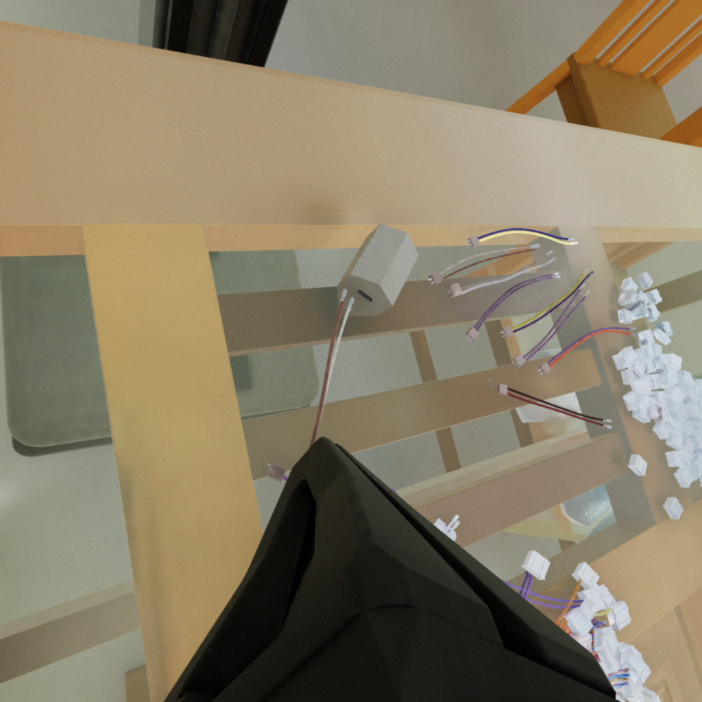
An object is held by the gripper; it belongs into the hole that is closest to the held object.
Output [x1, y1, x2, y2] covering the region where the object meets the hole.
[290, 270, 390, 370]
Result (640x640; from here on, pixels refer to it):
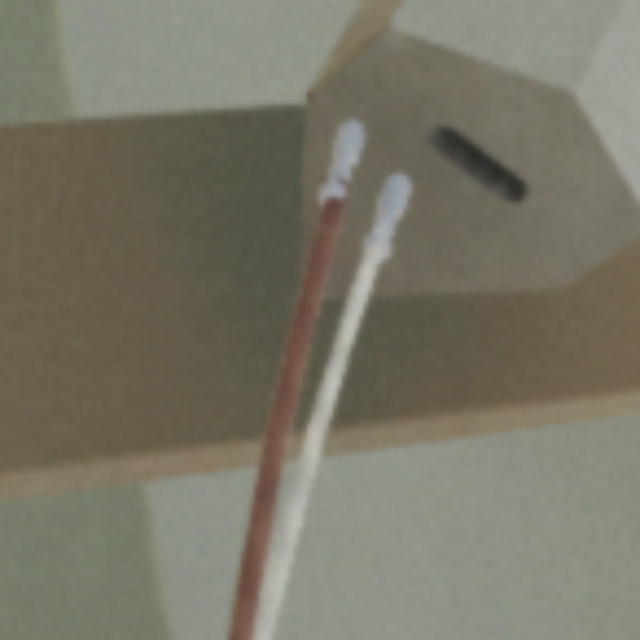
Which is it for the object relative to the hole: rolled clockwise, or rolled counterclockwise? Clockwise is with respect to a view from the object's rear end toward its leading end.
Clockwise
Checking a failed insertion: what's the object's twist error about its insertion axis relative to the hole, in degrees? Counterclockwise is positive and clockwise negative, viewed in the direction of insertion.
-17°
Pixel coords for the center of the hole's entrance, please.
(478, 164)
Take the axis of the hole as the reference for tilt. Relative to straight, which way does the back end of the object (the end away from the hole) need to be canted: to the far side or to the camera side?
Far side
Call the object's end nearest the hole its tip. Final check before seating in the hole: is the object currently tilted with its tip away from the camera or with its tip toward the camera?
It is tilted with its tip 17° away from the camera.
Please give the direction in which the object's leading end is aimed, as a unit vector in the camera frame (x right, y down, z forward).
[0.17, -0.73, 0.66]
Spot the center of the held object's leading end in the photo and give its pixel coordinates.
(377, 151)
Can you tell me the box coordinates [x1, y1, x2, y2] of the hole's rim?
[426, 124, 529, 203]
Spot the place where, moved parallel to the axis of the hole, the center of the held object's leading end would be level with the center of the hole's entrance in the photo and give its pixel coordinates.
(402, 108)
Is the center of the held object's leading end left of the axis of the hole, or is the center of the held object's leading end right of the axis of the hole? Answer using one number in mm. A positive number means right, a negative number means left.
-6
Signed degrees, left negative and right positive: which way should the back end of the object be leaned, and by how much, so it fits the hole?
-10°
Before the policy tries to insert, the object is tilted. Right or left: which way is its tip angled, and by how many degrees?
Left, 10 degrees
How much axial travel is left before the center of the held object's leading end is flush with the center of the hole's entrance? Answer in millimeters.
4 mm
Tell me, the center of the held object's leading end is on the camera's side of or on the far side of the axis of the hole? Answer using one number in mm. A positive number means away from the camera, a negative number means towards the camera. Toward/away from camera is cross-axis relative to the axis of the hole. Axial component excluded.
-1
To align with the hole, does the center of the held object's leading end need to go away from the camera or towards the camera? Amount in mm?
Away, 1 mm
